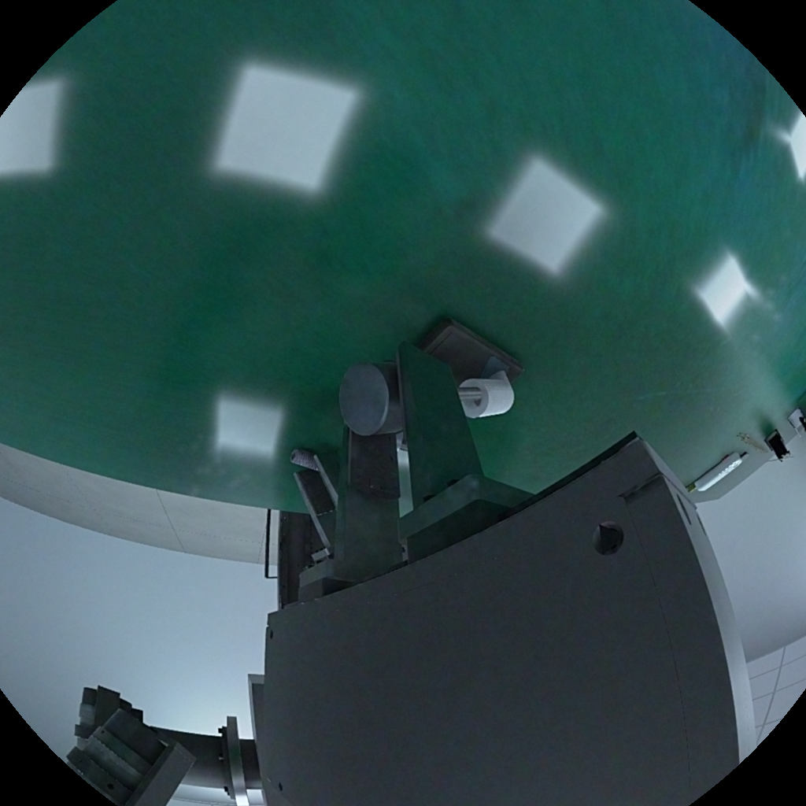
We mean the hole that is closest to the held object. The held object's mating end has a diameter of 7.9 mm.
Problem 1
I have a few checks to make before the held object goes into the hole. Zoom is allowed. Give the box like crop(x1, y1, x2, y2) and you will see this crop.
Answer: crop(420, 350, 520, 450)
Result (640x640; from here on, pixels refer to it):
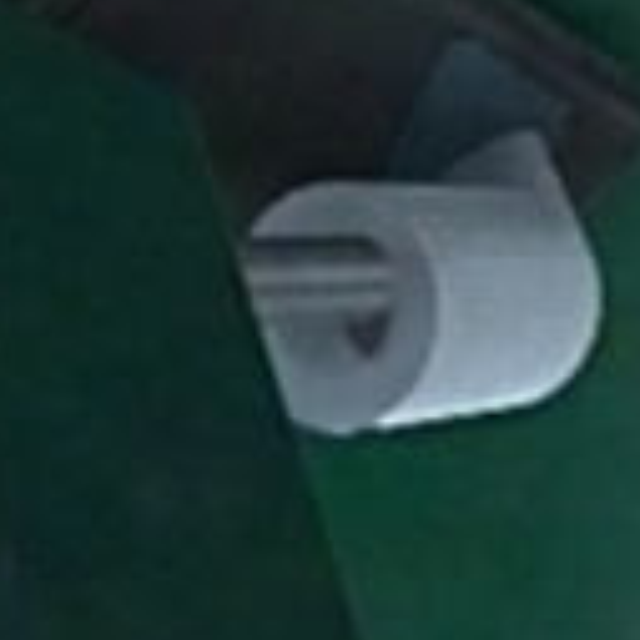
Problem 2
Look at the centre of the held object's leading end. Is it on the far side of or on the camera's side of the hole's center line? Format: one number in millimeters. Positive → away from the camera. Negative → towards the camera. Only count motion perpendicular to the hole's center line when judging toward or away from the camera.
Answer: -3
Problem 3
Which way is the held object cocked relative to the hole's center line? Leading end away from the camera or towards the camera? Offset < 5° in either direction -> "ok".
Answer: ok
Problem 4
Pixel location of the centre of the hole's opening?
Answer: (331, 307)
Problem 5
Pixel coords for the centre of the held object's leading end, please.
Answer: (356, 277)
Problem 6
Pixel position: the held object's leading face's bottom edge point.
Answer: (359, 319)
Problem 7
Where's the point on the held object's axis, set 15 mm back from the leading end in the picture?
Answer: (275, 280)
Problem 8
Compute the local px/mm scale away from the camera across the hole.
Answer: 9.0
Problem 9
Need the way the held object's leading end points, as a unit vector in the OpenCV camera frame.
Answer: [0.66, -0.04, 0.75]
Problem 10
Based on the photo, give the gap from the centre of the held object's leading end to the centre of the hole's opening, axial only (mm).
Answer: 0 mm
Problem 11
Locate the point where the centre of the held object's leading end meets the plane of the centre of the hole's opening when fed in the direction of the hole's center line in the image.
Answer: (358, 276)
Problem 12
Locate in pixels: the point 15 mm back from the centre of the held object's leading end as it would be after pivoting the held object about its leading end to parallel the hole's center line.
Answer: (273, 280)
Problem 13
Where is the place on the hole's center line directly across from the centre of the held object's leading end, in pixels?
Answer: (329, 307)
